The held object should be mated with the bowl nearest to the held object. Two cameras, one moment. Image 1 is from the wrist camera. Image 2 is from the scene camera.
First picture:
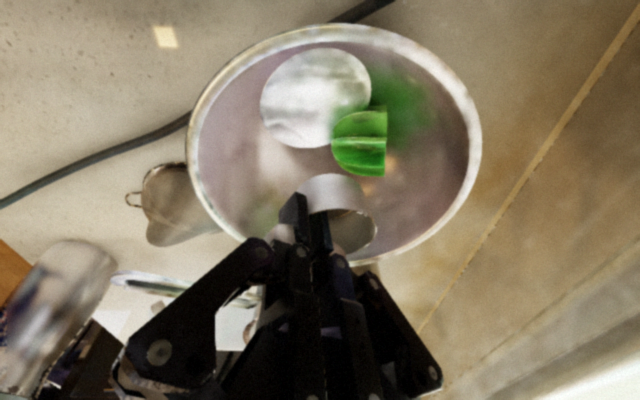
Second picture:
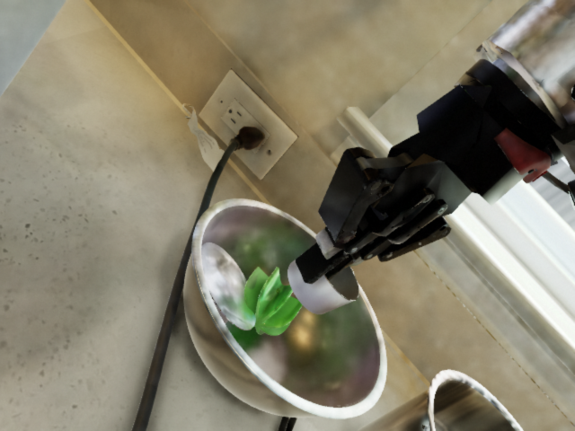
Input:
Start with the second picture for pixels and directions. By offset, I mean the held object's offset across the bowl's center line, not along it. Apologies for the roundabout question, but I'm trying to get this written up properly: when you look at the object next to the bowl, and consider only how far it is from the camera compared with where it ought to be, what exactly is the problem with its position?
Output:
It's too close to the camera
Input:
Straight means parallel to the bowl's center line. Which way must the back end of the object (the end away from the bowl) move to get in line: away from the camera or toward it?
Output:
Toward it
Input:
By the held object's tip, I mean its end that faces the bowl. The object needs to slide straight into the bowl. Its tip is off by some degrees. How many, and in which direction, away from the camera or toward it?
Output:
4 degrees, toward the camera.
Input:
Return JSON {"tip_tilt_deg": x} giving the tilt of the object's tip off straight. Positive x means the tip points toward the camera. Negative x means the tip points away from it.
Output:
{"tip_tilt_deg": 4}
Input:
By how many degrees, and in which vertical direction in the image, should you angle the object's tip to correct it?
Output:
7° down
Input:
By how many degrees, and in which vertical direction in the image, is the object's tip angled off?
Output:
7° up
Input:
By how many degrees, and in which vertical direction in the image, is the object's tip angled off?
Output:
7° up
